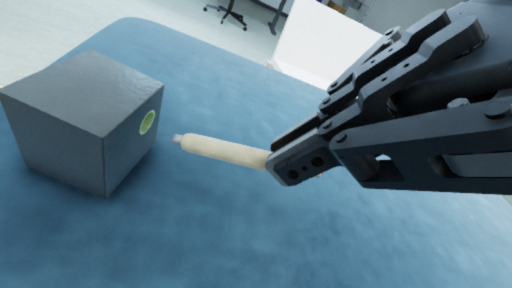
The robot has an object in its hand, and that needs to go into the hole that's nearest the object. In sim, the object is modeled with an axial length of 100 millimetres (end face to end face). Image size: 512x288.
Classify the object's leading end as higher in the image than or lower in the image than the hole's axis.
Lower
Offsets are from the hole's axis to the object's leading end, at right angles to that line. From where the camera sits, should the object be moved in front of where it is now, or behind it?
behind
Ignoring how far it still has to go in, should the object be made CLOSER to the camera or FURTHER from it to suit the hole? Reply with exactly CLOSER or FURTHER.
FURTHER
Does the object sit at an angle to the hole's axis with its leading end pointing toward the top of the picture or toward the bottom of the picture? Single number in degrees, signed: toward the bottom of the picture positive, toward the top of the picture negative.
11
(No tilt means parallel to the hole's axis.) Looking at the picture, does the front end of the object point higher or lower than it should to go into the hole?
lower
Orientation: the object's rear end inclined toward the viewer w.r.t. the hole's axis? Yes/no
Yes
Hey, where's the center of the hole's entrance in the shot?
(147, 122)
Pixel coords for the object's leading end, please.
(173, 138)
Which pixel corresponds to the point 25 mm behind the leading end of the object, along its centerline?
(209, 146)
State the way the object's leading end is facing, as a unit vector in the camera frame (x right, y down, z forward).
[-0.97, -0.22, 0.10]
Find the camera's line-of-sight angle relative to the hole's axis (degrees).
71
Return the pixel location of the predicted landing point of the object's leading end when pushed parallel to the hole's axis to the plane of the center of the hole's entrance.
(144, 124)
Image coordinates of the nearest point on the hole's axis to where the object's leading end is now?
(175, 135)
